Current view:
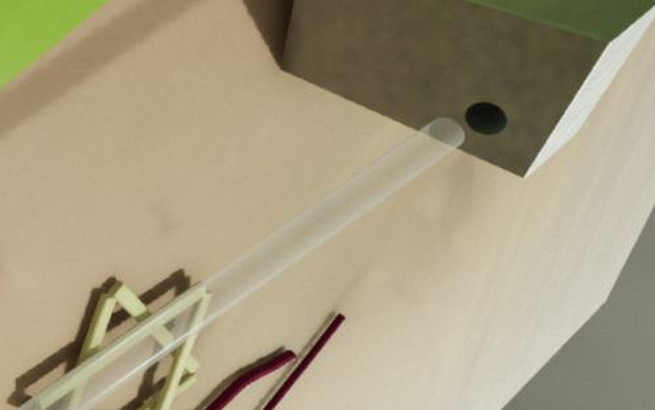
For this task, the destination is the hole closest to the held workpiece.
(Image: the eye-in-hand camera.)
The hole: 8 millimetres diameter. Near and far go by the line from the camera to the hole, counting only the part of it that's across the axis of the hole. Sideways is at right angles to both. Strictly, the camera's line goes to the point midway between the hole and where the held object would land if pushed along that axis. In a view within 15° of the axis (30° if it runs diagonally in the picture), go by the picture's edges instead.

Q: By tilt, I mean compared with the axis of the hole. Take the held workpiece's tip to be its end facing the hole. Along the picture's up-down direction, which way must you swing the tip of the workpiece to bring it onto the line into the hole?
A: Upward

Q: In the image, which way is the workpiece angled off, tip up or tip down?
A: Tip down

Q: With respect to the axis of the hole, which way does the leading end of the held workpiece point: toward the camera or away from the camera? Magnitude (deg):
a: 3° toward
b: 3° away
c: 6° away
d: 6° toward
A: a

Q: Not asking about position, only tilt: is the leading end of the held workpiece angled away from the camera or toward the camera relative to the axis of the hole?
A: Toward

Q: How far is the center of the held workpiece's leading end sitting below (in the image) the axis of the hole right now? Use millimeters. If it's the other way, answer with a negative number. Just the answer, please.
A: -2.8

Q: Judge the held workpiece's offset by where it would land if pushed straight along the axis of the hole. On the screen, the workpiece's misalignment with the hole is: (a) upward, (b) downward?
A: (a) upward
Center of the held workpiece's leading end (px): (446, 132)
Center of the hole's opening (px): (485, 118)
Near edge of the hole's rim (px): (499, 107)
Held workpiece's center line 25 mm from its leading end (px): (364, 190)
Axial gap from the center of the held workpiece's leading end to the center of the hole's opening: 10.9 mm
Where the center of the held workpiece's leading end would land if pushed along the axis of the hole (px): (476, 108)
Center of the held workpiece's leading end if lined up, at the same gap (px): (455, 143)
